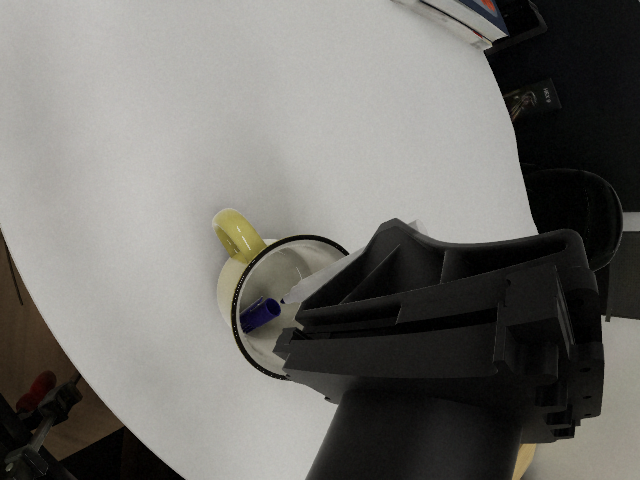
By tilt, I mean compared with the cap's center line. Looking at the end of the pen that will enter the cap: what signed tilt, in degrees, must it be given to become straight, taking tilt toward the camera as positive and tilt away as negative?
9°
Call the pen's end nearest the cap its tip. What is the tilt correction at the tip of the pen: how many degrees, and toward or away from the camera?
9° toward the camera
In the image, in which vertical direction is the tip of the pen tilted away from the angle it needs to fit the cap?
Up
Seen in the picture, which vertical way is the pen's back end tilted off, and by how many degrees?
Down, 5°
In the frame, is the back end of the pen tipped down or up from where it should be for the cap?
down
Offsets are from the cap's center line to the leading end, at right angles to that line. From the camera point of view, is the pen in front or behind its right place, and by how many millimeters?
Behind, 4 mm
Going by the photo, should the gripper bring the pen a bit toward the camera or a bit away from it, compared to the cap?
A bit toward the camera, 4 mm.
